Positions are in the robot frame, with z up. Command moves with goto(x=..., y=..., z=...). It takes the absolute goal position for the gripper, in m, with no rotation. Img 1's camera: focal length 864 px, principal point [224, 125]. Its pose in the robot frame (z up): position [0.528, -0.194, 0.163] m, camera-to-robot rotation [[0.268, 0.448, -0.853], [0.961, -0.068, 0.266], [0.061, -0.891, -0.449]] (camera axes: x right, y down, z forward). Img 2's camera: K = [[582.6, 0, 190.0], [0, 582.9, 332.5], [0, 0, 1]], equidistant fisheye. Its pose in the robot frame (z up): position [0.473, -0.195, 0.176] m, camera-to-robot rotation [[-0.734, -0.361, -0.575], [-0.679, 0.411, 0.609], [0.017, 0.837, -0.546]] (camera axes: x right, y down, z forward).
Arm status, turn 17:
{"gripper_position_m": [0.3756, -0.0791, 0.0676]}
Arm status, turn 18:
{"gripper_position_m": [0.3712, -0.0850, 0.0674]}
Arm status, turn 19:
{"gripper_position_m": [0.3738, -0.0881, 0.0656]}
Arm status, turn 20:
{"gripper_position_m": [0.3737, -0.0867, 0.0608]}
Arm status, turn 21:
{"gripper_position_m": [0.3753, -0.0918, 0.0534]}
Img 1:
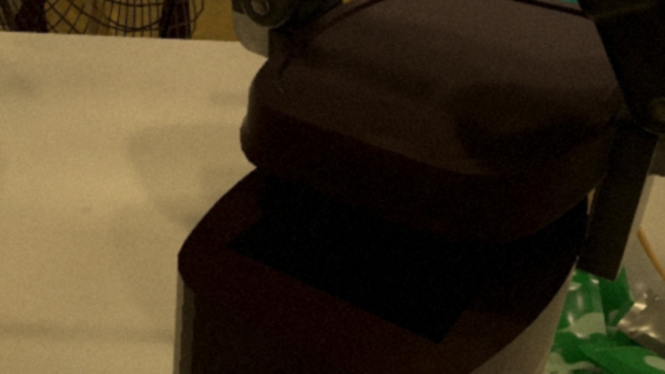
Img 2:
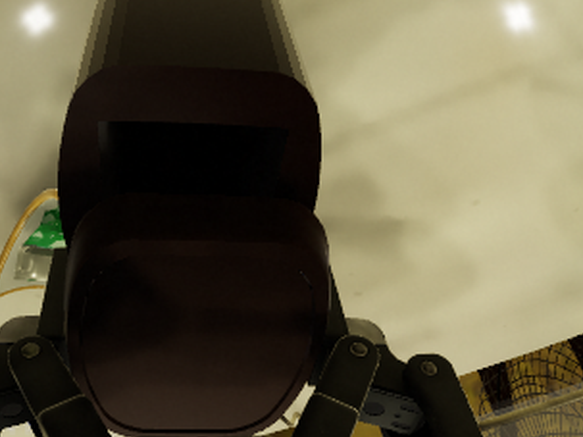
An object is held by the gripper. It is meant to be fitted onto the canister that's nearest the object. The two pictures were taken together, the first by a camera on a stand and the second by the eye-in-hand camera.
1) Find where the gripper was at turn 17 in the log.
[0.3756, -0.0791, 0.0676]
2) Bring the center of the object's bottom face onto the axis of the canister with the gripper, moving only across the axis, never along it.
goto(x=0.3960, y=-0.1119, z=0.0534)
